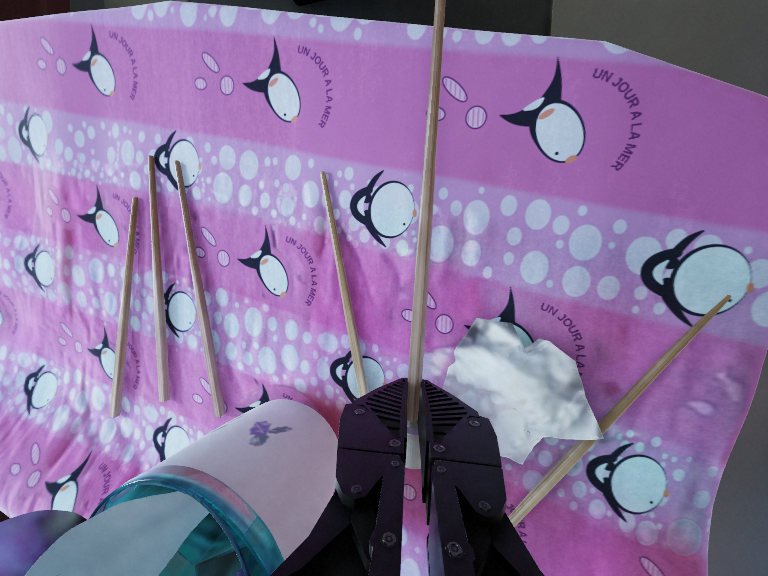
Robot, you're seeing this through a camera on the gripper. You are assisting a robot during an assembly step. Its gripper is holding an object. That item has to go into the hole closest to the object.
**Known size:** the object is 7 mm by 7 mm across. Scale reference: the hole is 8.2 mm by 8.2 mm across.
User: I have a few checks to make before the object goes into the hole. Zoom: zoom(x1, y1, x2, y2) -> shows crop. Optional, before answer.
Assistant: zoom(380, 360, 480, 460)
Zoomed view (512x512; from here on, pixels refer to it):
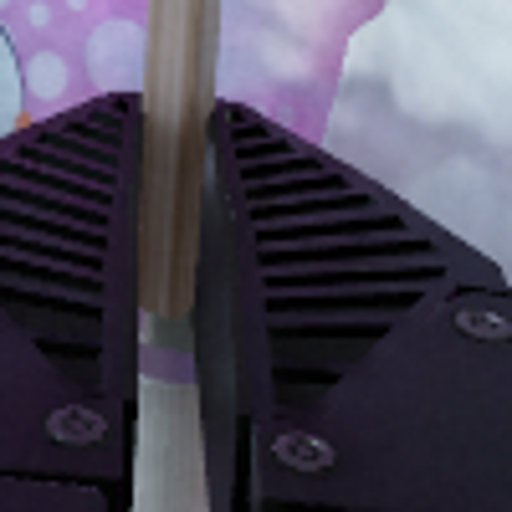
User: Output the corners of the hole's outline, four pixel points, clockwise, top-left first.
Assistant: (148, 303), (214, 315), (206, 356), (137, 343)
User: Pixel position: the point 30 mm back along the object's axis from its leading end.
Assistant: (180, 77)
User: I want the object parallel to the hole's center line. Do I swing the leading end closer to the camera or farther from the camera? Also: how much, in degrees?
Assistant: closer, 1°
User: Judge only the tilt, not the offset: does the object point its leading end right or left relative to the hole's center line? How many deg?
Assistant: left, 1°
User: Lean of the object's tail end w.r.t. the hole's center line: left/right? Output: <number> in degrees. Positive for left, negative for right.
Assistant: -1
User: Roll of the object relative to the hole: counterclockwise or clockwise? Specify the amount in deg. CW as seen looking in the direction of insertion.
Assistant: Unclear from this view: somewhere between 32° clockwise and 3° counterclockwise. A closer look or another angle would help.
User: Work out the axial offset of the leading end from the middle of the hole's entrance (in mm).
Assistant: 2.9 mm
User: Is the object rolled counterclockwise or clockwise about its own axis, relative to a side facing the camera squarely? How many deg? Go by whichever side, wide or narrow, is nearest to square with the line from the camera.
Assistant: Unclear from this view: somewhere between 33° clockwise and 2° counterclockwise. I'd look again from closer, or from another side.
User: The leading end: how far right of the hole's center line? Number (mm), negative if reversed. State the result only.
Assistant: -1.5
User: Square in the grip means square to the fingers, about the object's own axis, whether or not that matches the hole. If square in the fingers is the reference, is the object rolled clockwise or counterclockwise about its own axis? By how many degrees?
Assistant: Hard to tell from this view: somewhere between 29° clockwise and 6° counterclockwise. I'd look again from closer, or from another side.
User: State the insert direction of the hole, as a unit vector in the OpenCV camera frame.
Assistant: [-0.03, 0.99, 0.13]
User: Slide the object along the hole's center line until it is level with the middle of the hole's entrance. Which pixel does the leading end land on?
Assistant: (163, 336)
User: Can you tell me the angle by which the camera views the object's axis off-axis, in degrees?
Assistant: 56°
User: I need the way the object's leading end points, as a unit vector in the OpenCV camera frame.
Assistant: [-0.05, 0.99, 0.15]
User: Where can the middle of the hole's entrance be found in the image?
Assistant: (176, 329)
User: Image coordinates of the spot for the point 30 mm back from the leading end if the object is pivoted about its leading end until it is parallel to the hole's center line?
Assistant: (176, 75)
